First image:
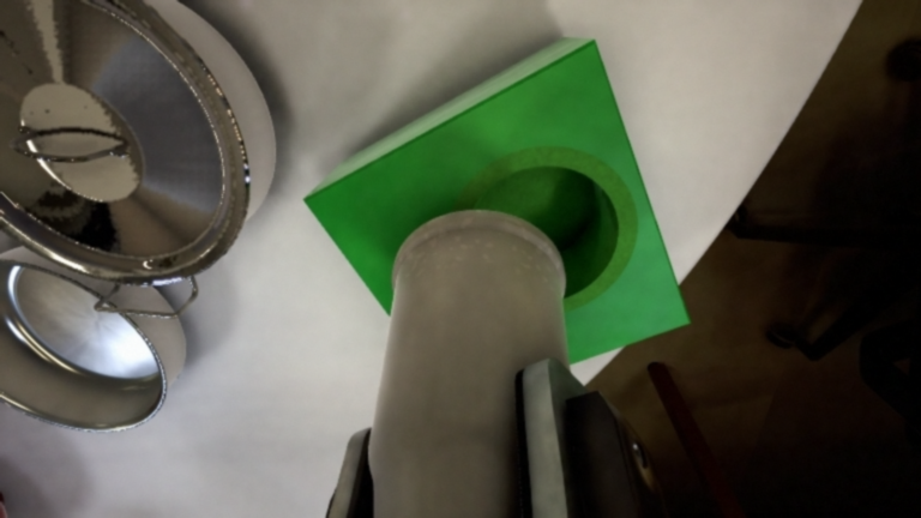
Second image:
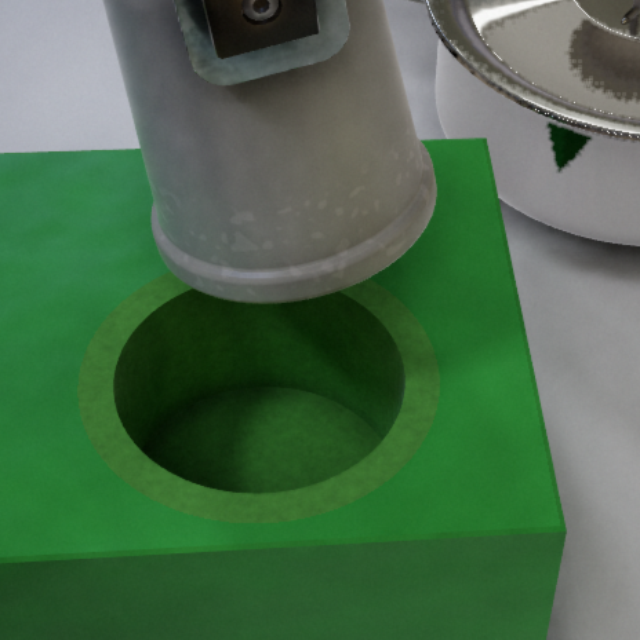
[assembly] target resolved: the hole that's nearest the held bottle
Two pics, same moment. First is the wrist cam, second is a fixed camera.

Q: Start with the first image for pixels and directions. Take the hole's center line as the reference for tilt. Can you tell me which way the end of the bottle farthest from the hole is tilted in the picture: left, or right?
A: Left

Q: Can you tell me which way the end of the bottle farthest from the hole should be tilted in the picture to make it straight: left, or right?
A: Right

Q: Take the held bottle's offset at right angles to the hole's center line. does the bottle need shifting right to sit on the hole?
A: yes

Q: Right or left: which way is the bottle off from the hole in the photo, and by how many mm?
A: Left, 19 mm

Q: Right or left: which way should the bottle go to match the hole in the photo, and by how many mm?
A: Right, 19 mm

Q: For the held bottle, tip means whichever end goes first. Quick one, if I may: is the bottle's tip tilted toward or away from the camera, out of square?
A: Toward

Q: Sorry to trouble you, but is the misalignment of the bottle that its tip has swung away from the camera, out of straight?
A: No

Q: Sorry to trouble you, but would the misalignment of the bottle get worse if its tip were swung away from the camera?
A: No
